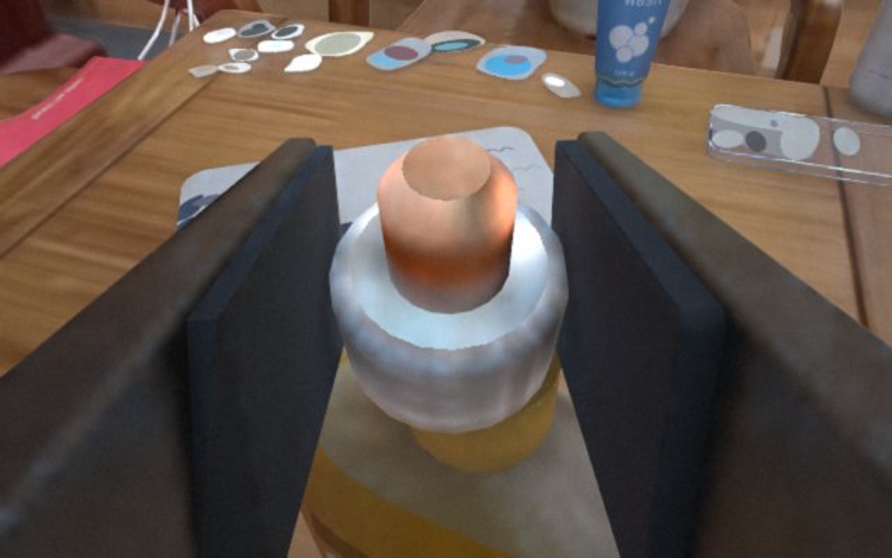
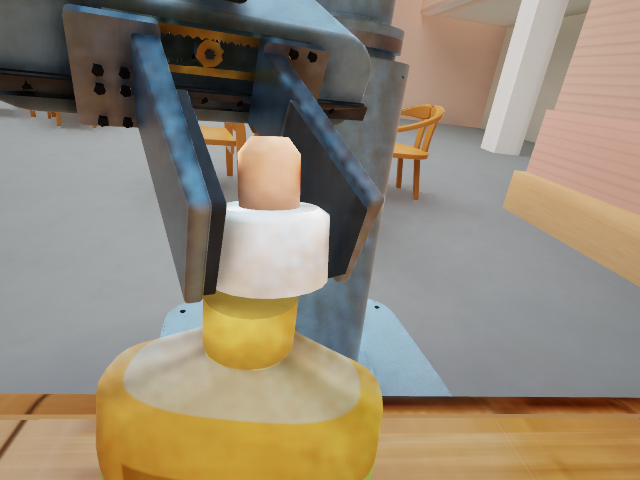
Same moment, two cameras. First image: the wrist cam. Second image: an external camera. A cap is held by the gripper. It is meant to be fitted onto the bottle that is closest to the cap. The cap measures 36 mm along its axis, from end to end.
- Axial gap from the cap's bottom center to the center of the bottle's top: 3.8 mm
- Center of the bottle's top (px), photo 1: (480, 350)
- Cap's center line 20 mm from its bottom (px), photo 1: (448, 257)
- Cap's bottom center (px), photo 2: (269, 277)
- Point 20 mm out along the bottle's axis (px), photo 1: (482, 255)
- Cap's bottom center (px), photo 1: (450, 334)
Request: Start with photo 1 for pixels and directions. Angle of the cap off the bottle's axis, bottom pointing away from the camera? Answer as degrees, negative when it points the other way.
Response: +11
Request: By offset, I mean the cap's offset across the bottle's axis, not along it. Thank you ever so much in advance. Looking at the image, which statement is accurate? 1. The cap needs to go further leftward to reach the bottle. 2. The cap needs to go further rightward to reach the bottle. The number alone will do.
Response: 2
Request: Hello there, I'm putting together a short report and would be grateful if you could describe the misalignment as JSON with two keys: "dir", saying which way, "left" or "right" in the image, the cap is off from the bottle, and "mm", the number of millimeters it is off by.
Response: {"dir": "left", "mm": 4.6}
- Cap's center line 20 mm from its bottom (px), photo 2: (269, 202)
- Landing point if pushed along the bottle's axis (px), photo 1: (451, 350)
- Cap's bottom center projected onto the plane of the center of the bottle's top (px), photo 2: (268, 289)
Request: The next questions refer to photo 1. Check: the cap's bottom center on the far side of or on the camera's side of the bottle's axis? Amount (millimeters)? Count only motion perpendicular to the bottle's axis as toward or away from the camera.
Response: 0.1 mm to the camera's side
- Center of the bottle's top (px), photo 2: (251, 291)
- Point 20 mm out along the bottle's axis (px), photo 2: (256, 221)
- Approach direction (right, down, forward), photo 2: [-0.12, 0.92, 0.38]
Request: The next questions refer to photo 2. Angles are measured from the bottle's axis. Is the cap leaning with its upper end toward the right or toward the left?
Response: Its upper end is leaning toward the left.
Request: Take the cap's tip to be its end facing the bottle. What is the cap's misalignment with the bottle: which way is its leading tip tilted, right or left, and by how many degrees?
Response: Right, 4 degrees
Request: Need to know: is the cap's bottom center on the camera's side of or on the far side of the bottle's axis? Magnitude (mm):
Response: 1.6 mm to the far side
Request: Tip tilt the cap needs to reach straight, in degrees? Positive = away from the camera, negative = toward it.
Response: +10°
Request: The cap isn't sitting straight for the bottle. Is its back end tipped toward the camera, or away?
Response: Away
